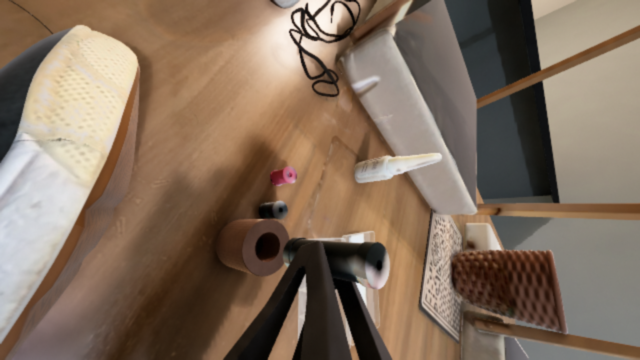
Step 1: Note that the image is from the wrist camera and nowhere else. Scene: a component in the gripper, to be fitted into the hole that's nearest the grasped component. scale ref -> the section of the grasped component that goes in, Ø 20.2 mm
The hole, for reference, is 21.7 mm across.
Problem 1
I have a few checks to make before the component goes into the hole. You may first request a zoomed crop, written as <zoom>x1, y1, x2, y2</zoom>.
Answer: <zoom>220, 170, 410, 360</zoom>
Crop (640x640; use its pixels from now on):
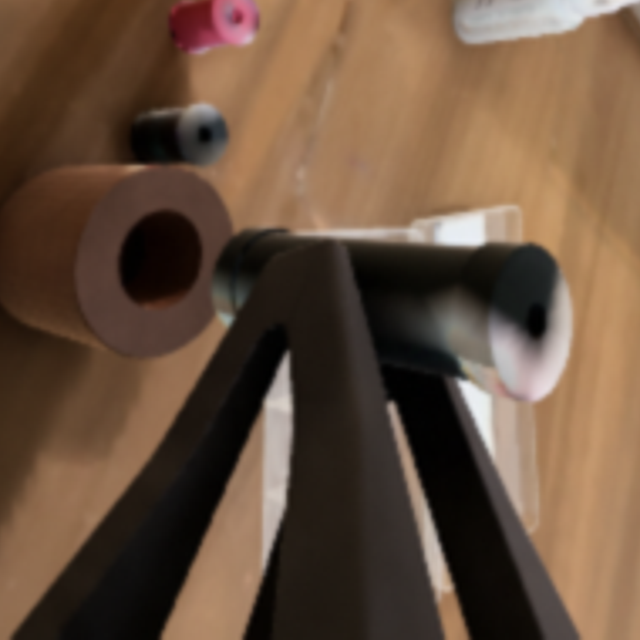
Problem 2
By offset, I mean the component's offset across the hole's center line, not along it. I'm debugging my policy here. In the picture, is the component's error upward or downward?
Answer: Downward
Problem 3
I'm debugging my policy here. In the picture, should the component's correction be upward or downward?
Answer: Upward
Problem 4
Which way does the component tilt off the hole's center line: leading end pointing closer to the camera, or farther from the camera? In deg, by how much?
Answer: 0 degrees
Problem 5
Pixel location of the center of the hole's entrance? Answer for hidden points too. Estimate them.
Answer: (162, 259)
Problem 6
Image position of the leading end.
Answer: (252, 280)
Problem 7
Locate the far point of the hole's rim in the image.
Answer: (201, 264)
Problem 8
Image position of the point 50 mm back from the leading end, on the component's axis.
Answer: (463, 310)
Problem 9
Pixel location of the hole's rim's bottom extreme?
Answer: (152, 310)
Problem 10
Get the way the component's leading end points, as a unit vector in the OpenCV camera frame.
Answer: [-0.70, 0.14, 0.70]
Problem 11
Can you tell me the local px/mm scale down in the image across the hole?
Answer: 4.7
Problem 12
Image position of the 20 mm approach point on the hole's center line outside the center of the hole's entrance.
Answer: (214, 266)
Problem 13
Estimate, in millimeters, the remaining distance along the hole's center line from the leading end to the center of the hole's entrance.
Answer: 34 mm
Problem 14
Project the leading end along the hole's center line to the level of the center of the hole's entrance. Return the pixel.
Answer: (159, 266)
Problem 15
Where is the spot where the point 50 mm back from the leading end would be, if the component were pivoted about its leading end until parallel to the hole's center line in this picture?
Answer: (464, 311)
